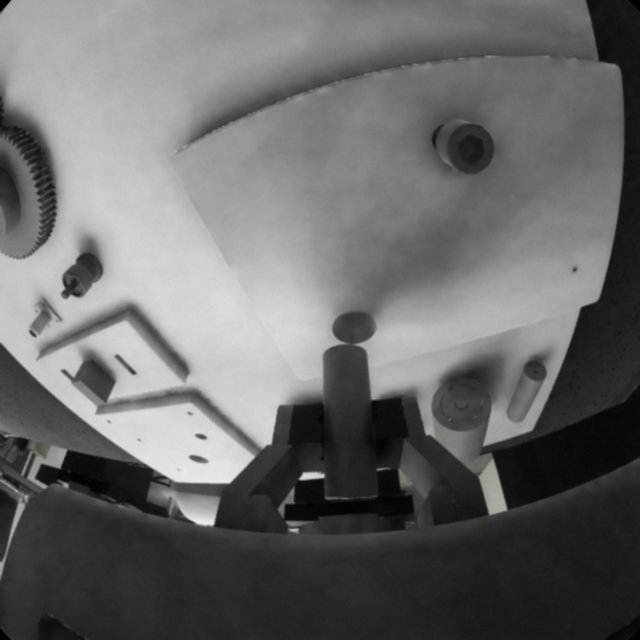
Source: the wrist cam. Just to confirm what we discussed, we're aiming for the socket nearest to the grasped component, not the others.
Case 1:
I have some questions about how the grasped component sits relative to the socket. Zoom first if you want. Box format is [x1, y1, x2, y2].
[230, 260, 480, 510]
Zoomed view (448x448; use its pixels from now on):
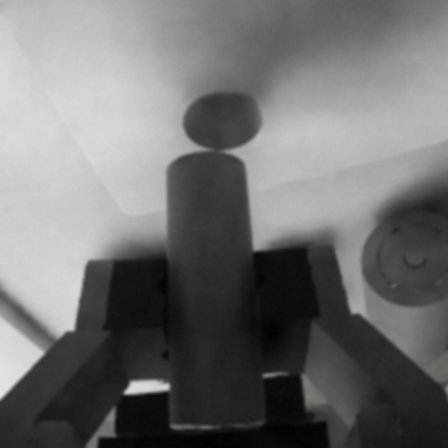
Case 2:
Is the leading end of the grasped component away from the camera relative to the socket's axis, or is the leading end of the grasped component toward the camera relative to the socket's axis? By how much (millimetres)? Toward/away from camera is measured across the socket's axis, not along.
2 mm away
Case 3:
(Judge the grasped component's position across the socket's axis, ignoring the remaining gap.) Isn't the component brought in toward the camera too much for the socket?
No
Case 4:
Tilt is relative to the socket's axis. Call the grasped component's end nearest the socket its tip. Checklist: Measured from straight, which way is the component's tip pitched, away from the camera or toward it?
The tip is pitched 14° toward the camera.
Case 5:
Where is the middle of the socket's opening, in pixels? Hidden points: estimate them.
[223, 122]
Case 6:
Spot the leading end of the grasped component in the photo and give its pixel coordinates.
[205, 169]
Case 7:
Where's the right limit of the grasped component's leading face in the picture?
[245, 166]
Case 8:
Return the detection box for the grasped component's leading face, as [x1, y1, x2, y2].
[165, 149, 245, 186]
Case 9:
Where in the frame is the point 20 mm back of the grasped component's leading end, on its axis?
[211, 265]
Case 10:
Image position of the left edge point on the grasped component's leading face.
[165, 172]
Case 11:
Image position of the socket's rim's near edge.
[221, 91]
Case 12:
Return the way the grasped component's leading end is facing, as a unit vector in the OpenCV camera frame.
[-0.01, -0.83, 0.56]
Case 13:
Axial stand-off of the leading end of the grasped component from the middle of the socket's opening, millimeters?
11 mm
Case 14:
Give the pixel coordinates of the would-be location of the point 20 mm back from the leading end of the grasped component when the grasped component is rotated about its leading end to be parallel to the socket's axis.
[211, 253]
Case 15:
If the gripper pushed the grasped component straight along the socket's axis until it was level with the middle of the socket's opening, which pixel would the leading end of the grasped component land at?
[203, 130]
